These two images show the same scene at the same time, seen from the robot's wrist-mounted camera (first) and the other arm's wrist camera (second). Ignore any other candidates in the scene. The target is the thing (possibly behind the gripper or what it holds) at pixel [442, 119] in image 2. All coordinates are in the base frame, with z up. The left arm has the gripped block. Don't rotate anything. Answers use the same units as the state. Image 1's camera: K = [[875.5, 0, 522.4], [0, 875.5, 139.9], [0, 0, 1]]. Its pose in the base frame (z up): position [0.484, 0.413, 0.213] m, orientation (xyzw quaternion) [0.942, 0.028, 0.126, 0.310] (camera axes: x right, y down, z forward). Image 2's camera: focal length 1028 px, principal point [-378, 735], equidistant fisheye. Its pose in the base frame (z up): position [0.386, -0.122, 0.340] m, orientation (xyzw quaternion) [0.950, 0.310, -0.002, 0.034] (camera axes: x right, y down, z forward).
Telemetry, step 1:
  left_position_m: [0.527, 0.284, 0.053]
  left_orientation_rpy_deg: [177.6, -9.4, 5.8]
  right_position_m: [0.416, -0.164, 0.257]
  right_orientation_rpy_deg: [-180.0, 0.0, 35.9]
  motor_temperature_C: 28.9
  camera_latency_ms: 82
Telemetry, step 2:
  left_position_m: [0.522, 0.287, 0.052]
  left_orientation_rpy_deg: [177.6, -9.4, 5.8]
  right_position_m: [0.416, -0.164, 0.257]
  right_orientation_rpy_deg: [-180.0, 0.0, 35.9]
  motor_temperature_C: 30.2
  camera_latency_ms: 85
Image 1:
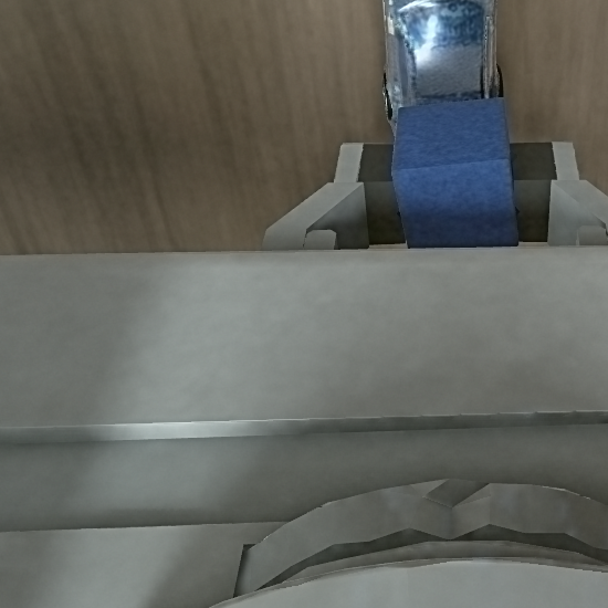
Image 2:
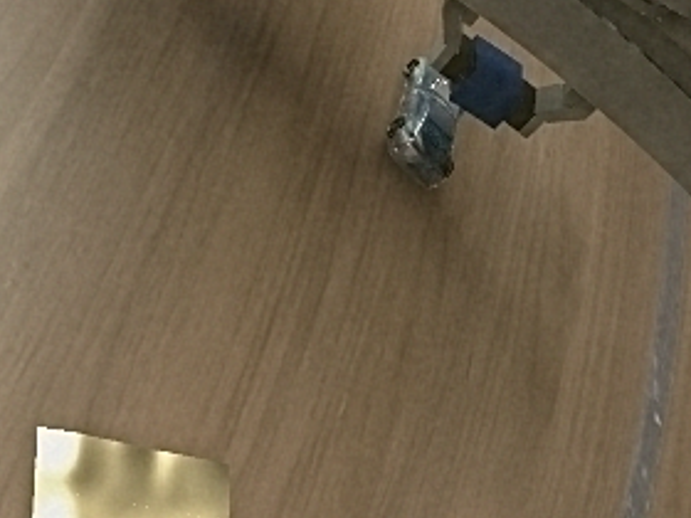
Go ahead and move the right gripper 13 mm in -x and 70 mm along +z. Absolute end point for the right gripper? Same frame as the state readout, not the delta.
[0.403, -0.164, 0.327]
